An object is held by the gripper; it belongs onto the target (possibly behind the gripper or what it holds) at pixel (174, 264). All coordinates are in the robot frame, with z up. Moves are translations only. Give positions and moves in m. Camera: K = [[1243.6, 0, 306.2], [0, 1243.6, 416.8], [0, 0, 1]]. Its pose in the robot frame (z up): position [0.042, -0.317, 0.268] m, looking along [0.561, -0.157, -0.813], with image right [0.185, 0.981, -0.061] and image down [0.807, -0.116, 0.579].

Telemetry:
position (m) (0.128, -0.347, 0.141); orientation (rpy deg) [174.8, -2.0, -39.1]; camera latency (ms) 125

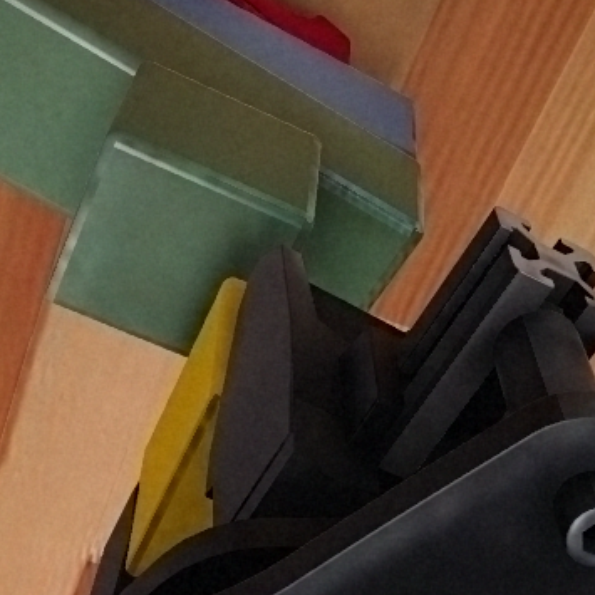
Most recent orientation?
[174.8, -2.0, -39.1]

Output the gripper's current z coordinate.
0.141 m

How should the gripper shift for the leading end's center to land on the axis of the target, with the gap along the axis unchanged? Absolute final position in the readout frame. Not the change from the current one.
(0.115, -0.362, 0.141)
